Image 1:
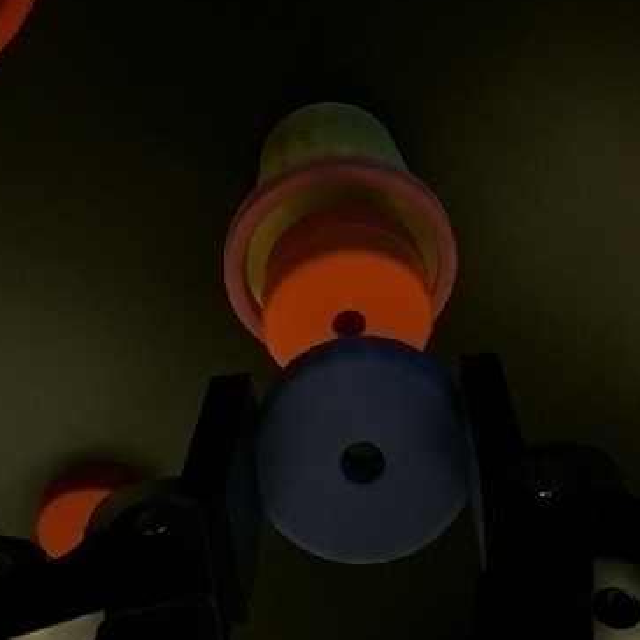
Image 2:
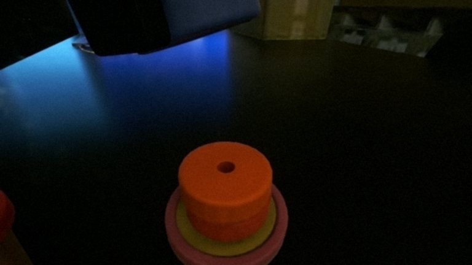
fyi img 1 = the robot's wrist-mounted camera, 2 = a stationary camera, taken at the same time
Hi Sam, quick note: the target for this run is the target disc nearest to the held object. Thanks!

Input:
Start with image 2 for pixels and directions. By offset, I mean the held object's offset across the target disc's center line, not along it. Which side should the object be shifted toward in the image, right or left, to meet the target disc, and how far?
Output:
Right, 7.9 mm

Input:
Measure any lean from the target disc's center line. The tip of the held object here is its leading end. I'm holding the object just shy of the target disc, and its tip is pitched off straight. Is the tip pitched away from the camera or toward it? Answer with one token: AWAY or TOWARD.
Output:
TOWARD

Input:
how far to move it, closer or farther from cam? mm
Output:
closer, 4.3 mm

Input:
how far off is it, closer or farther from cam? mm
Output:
farther, 4.3 mm

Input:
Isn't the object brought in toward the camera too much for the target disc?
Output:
No

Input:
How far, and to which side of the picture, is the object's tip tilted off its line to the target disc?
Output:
18° to the right

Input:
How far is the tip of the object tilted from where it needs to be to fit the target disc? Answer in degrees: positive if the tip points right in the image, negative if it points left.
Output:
+18°

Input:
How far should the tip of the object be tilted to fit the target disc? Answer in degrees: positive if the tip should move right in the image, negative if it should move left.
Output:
-18°
